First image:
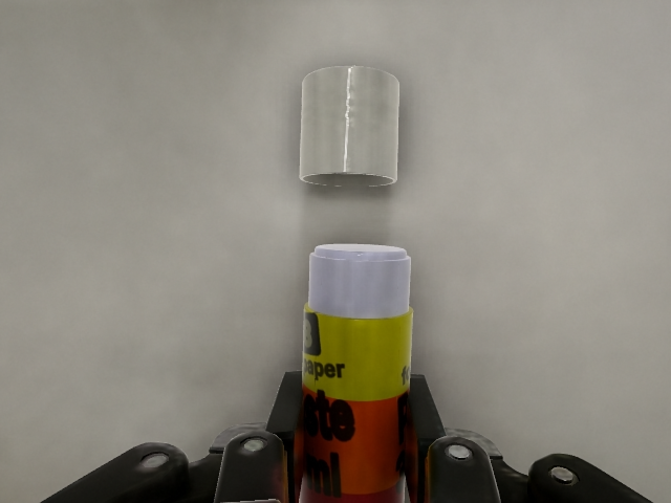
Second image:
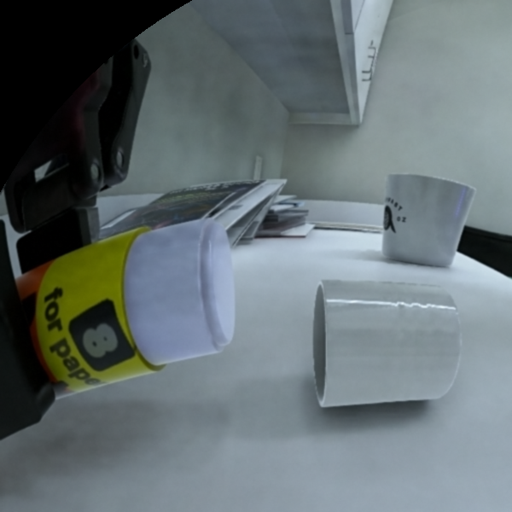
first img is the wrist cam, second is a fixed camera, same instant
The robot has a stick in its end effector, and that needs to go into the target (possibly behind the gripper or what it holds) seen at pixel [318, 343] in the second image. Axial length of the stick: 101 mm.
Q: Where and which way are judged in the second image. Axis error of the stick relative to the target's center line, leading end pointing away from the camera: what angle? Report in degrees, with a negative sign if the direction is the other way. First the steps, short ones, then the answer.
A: Leading end at [225, 282]
30 mm back along its center line: [97, 314]
If it were straight, that would be at [94, 302]
The difference has a component of 1.9 px away from the camera
At about 2.14 px/mm, that's 1.9 / 2.14 = 0.9 mm
Its rear end leans asin(0.9 / 30) = 2° that way, so its leading end points towards the camera
=> -2
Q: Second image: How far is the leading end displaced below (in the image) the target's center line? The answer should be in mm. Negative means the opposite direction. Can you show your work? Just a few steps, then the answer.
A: Leading end at [225, 282], target at [318, 343]
Gap along the axis ≈ 20.0 mm
Pushed straight in, it lands at [324, 278]
Its miss has a component of 64.5 px up in the image
Scale that way ≈ 4.63 px/mm
Offset = 64.5 / 4.63 = 13.9 mm
=> -13.9
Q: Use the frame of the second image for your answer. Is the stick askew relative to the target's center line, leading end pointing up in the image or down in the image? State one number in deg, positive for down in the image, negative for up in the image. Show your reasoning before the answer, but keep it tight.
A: Leading end at [225, 282]
30 mm back along its center line: [97, 314]
If it were straight, that would be at [94, 302]
The difference has a component of 12.2 px down in the image
At about 4.87 px/mm, that's 12.2 / 4.87 = 2.5 mm
Its rear end leans asin(2.5 / 30) = 5° that way, so its leading end points up in the image
=> -5
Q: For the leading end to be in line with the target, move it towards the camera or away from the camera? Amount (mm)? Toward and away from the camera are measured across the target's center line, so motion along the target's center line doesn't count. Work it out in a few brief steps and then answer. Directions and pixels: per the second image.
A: The second image: leading end at [225, 282], target at [318, 343]
The first image: leading end at [360, 247], target at [348, 180]
Let g be the gap along the axis, d the offset away from the second image's camera, and s the offset downward in the second image
s ≈ -13.9 mm
In the second image it looks 18.8 mm out along the axis: 0.99 g + 0.11 d + 0.01 s = 18.8
In the first image it looks 3.9 mm across the axis (right is positive): -0.96 d + 0.29 s = 3.9
Solving: g = 20.0 mm, d = -8.3 mm
=> away, 8.3 mm
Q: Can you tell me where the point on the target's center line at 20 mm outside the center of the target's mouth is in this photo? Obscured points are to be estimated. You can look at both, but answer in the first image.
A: [346, 247]
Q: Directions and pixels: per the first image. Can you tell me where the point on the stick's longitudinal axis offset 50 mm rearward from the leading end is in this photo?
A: [353, 427]
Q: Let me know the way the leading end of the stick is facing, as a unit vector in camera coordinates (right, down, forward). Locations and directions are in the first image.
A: [0.03, -0.99, -0.10]
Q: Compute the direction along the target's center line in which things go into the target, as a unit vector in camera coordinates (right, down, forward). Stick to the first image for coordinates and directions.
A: [0.03, -1.00, -0.01]
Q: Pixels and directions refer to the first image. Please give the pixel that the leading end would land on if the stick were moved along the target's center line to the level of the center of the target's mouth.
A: [362, 172]
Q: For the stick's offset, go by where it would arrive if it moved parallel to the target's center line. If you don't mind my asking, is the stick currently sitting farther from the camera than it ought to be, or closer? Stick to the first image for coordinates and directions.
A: closer
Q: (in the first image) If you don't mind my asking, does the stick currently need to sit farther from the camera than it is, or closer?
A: farther
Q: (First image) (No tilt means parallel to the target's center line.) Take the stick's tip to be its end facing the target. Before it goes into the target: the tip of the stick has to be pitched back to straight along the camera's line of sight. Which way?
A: Away from the lens
